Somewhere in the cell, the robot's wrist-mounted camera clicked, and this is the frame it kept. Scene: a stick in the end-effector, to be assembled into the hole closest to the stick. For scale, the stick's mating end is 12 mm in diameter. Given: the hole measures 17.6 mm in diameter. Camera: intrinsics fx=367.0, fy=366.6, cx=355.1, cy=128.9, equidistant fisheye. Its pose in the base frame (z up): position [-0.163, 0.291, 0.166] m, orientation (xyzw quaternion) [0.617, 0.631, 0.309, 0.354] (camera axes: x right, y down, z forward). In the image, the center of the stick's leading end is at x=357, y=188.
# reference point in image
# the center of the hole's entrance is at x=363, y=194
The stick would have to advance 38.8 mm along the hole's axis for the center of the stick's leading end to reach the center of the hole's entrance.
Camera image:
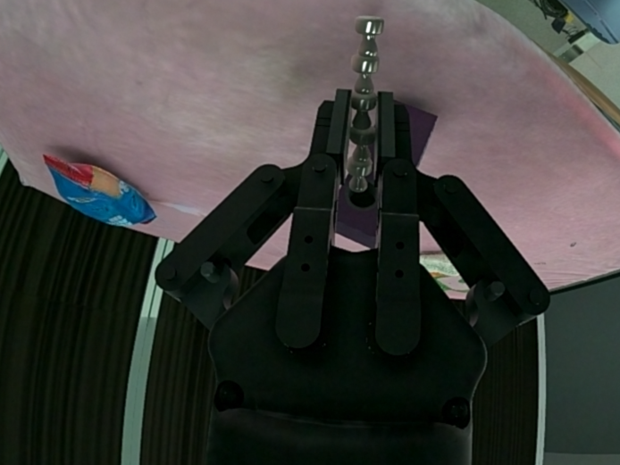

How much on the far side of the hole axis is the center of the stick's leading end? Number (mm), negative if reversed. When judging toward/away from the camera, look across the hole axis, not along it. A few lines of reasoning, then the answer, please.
Leading end at x=357, y=188, hole at x=363, y=194
Gap along the axis ≈ 38.8 mm
Pushed straight in, it lands at x=356, y=216
Its miss has a component of 22.3 px nearer to the camera
Scale that way ≈ 1.55 px/mm
Offset = 22.3 / 1.55 = 14.4 mm
Final answer: -14.4
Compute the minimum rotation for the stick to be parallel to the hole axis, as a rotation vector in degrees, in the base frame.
[1, 31, 0]
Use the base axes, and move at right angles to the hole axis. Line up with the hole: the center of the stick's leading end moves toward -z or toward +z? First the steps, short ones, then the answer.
Move to the right ≈ 2.9 mm, along [0.02, 1.00, -0.01]
Move further from the camera ≈ 14.4 mm, along [0.00, -0.01, -1.00]
z: 2.9 × -0.01 + 14.4 × -1.0 = -14.4 mm
Final answer: -z
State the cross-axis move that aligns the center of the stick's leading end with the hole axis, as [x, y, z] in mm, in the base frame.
[0.1, 2.8, -14.4]
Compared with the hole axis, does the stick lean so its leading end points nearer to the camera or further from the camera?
Nearer
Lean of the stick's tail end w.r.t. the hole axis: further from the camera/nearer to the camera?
Further
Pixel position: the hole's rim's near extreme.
x=362, y=207
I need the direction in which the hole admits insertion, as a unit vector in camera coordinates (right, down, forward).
[-0.01, 0.56, 0.83]
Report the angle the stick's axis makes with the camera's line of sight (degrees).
56 deg
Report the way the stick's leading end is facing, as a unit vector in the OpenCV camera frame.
[-0.04, 0.91, 0.42]
